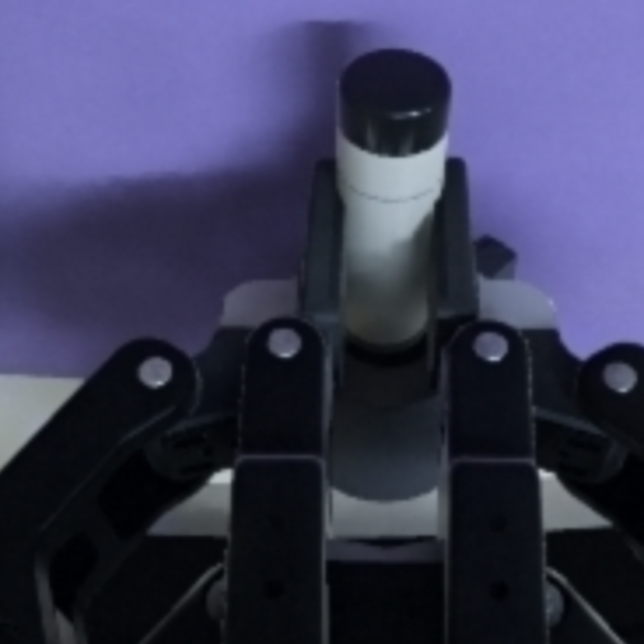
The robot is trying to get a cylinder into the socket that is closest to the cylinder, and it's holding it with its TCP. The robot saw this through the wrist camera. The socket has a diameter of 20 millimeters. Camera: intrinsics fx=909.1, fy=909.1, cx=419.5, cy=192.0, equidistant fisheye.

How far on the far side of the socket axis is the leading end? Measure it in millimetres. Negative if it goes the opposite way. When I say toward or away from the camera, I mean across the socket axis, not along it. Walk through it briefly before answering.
Leading end at [383, 318], socket at [387, 329]
Gap along the axis ≈ 0.9 mm
Pushed straight in, it lands at [383, 321]
Its miss has a component of 8.2 px farther from the camera
Scale that way ≈ 3.63 px/mm
Offset = 8.2 / 3.63 = 2.3 mm
Final answer: 2.3
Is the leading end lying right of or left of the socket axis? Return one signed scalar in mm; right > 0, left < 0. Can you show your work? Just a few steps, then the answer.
Leading end at [383, 318], socket at [387, 329]
Gap along the axis ≈ 0.9 mm
Pushed straight in, it lands at [383, 321]
Its miss has a component of 3.7 px left
Scale that way ≈ 4.96 px/mm
Offset = 3.7 / 4.96 = 0.7 mm
Final answer: -0.7
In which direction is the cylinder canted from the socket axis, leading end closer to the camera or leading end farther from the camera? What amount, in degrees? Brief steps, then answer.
If it were straight, the cylinder would be seen about 43° from end-on
It's seen about 38° from end-on
Its rear end leans 43 - 38 = 5° closer to the camera, so its leading end points farther from the camera
Final answer: farther, 5 degrees
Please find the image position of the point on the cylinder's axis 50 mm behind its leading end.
[392, 126]
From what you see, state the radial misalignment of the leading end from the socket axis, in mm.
2.4 mm
